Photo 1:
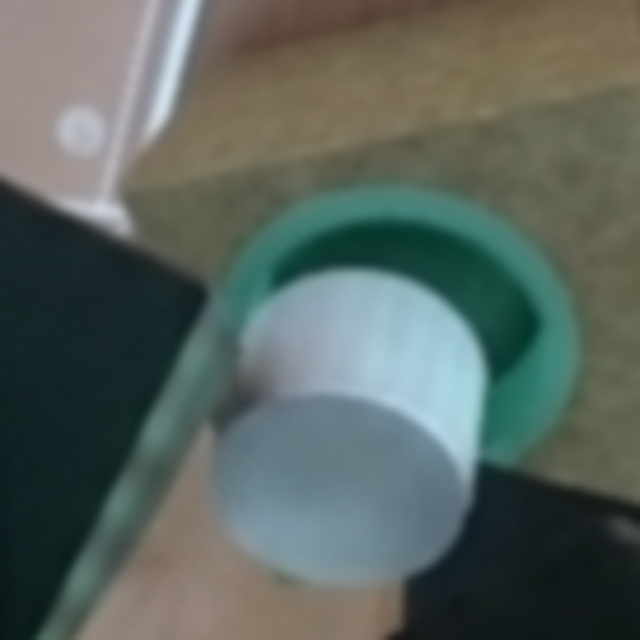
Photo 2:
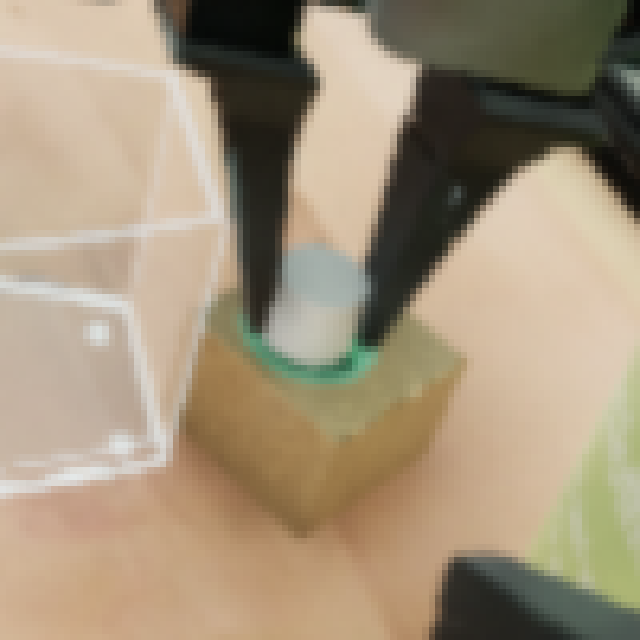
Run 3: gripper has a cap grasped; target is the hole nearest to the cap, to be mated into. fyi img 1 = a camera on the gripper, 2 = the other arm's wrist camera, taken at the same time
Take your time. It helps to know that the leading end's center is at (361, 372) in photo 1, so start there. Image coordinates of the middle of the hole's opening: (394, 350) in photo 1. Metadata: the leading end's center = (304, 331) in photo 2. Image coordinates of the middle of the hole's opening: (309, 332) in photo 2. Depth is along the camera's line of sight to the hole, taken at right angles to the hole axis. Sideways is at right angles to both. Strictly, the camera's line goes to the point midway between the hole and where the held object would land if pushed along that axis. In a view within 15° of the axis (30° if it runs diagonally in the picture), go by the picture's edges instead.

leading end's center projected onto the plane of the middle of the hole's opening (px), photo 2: (302, 338)
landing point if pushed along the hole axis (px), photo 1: (364, 359)
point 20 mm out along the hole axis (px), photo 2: (329, 269)
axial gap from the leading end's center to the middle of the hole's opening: 2.3 mm
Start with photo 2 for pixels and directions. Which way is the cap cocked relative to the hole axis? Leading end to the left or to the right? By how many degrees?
left, 1.9 degrees
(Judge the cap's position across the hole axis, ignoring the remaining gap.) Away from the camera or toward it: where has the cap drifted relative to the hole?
Toward it
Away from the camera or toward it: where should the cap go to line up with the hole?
Away from it
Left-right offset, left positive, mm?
1.2 mm
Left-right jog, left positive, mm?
-1.2 mm
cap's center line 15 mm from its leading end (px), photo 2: (321, 285)
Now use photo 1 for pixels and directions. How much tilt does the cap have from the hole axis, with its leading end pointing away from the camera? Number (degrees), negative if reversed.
-1.3
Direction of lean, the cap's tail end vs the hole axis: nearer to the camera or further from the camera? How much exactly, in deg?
further, 1.3 degrees
